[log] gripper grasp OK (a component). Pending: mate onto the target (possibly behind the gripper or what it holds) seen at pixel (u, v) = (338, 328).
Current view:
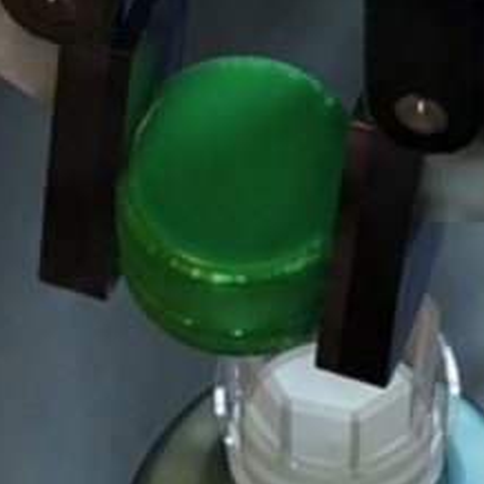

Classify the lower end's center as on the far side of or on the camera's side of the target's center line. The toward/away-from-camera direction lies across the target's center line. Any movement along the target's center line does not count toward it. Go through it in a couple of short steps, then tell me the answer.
Lower end at [241, 243], target at [338, 328]
Gap along the axis ≈ 6.9 mm
Pushed straight on, it lands at [242, 269]
Its miss has a component of 58.0 px away from the camera
Scale that way ≈ 9.08 px/mm
Offset = 58.0 / 9.08 = 6.4 mm
Answer: far side

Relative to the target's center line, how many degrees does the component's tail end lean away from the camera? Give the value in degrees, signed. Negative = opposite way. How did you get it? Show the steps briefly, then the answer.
If it were straight, the component would be seen about 23° from end-on
It's seen about 23° from end-on
Its tail end leans 23 - 23 = 0°
Answer: 0
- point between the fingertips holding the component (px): [242, 269]
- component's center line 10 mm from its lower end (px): [241, 204]
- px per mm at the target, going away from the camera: 9.1
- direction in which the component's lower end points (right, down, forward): [0.00, 0.37, 0.93]
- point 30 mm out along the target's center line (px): [341, 212]
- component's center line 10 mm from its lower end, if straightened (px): [241, 204]
